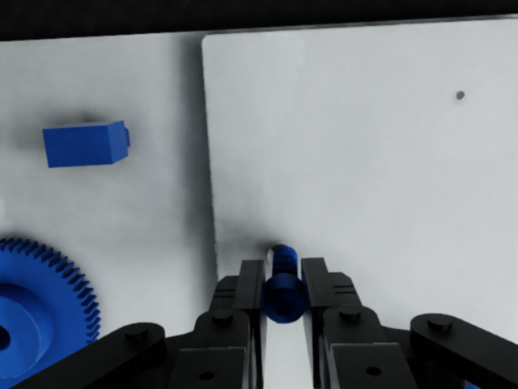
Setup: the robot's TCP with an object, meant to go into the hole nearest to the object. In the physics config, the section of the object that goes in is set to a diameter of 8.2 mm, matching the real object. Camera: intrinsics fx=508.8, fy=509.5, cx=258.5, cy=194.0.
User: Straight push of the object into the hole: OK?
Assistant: No. Tilt the object's tail end 10° nearer to the camera, pivoting on its leading end. Move the object 1.5 mm to the left and 1.6 mm further from the camera. Then guide it straight in.
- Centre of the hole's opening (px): (280, 256)
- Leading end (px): (285, 256)
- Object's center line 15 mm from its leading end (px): (284, 280)
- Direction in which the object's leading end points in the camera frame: [0.06, -0.40, 0.91]
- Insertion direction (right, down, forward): [0.06, -0.24, 0.97]
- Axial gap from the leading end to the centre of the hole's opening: 3.7 mm
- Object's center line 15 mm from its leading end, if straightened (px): (284, 273)
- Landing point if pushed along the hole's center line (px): (285, 252)
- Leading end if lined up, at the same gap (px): (280, 260)
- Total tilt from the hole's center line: 10°
